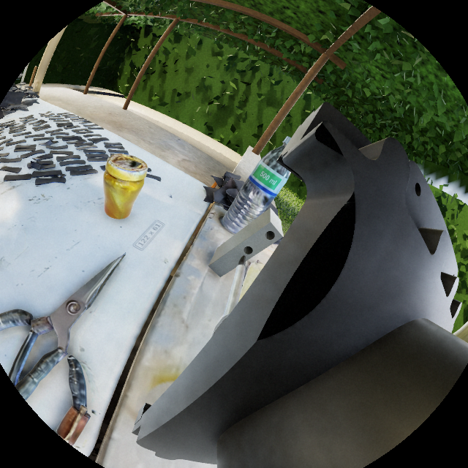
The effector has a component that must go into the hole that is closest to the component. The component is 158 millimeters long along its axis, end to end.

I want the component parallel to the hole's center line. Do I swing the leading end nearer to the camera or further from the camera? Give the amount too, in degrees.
0.6° nearer
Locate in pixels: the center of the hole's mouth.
(248,250)
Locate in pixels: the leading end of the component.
(243,256)
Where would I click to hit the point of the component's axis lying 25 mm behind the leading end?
(240,269)
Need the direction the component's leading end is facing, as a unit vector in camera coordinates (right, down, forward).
[0.18, -0.44, 0.88]
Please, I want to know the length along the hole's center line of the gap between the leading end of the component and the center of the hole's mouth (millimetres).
14.8
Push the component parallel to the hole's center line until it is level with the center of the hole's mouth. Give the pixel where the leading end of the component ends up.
(245,249)
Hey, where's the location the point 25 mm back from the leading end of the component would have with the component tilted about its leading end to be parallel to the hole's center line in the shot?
(240,270)
